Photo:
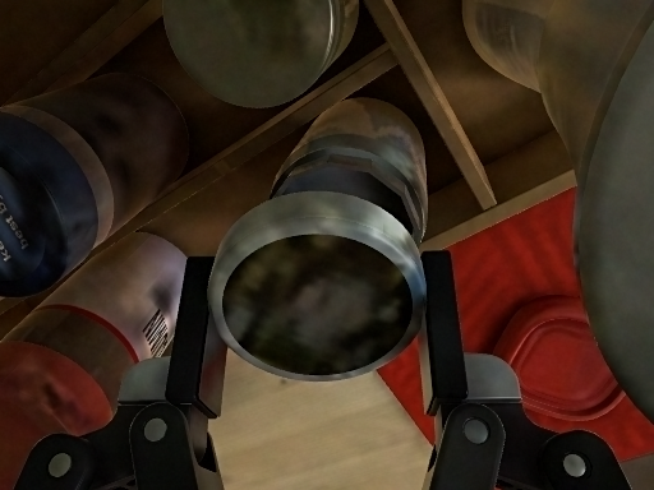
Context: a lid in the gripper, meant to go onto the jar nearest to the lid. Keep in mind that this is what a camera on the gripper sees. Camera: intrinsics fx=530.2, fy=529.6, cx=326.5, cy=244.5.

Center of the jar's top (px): [340, 236]
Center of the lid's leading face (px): [318, 280]
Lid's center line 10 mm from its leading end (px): [318, 306]
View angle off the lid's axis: 41 deg
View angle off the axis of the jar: 28 deg
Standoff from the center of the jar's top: 29.2 mm
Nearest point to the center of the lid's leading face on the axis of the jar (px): [326, 286]
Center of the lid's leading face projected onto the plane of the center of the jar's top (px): [333, 231]
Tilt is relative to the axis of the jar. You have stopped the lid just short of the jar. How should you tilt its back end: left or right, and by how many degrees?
Left, 10°
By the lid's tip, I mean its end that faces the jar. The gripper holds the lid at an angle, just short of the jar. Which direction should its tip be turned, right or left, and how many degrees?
Right, 10 degrees
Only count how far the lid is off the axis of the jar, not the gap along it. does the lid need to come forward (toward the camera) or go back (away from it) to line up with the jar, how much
back, 1.2 mm
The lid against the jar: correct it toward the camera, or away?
away
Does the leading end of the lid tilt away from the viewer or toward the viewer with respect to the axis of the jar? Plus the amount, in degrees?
Toward, 7 deg
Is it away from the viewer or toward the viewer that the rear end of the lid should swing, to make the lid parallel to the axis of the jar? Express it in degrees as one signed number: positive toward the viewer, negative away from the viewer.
7
